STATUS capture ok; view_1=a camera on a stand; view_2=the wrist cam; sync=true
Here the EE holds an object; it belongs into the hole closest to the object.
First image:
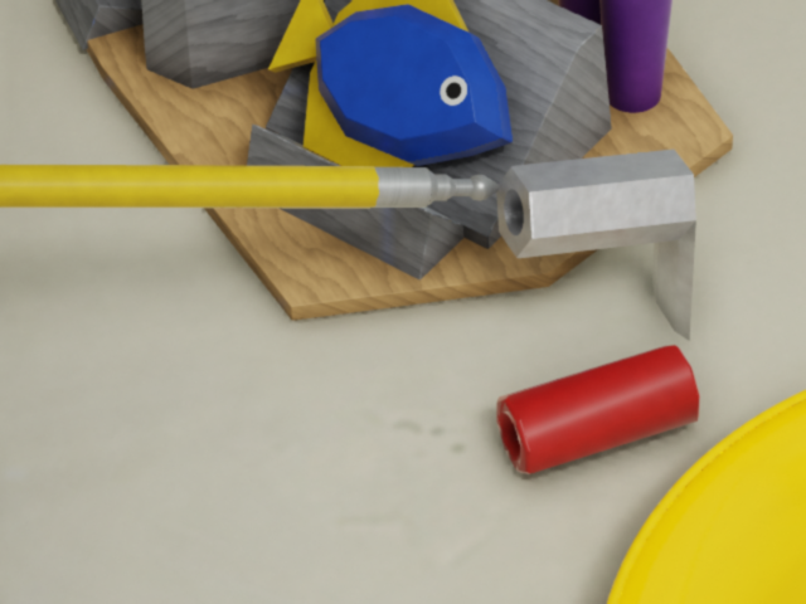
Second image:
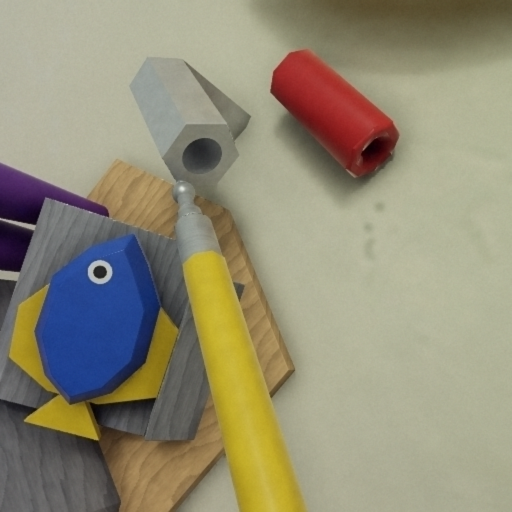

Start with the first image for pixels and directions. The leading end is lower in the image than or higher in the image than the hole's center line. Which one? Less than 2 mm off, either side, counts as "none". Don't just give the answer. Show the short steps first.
Leading end at (497, 187), hole at (513, 212)
Gap along the axis ≈ 0.3 mm
Pushed straight in, it lands at (499, 187)
Its miss has a component of 26.4 px toward the top of the picture
Scale that way ≈ 4.45 px/mm
Offset = 26.4 / 4.45 = 5.9 mm
Answer: higher

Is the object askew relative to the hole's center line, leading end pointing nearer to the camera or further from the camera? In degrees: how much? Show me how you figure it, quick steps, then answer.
If it were straight, the object would be seen about 66° from end-on
It's seen about 68° from end-on
Its rear end leans 68 - 66 = 2° further from the camera, so its leading end points nearer to the camera
Answer: nearer, 2°

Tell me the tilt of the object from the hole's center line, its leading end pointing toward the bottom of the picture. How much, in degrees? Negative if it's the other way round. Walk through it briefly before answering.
Leading end at (497, 187)
50 mm back along its center line: (287, 187)
If it were straight, that would be at (290, 209)
The difference has a component of 22.9 px toward the top of the picture
At about 4.54 px/mm, that's 22.9 / 4.54 = 5.0 mm
Its rear end leans asin(5.0 / 50) = 6° that way, so its leading end points toward the bottom of the picture
Answer: 6

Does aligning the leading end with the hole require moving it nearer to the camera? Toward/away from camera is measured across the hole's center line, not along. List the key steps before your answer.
The first image: leading end at (497, 187), hole at (513, 212)
The second image: leading end at (180, 182), hole at (202, 156)
Let g be the gap along the axis, d the offset away from the first image's camera, and s the offset downward in the first image
s ≈ -5.9 mm
In the first image it looks 3.0 mm out along the axis: 0.91 g + 0.41 d = 3.0
In the second image it looks 2.9 mm out along the axis: 0.59 g + 0.73 d + 0.35 s = 2.9
Solving: g = 0.4 mm, d = 6.5 mm
Answer: yes

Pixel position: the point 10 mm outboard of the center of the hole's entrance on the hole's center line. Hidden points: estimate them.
(472, 216)

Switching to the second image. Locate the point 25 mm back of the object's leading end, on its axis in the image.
(199, 249)

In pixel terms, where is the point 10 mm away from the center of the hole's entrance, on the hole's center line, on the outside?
(214, 178)

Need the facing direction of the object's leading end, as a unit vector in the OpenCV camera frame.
[-0.28, -0.71, 0.65]

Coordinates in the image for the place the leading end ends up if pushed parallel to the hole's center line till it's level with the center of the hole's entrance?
(180, 181)
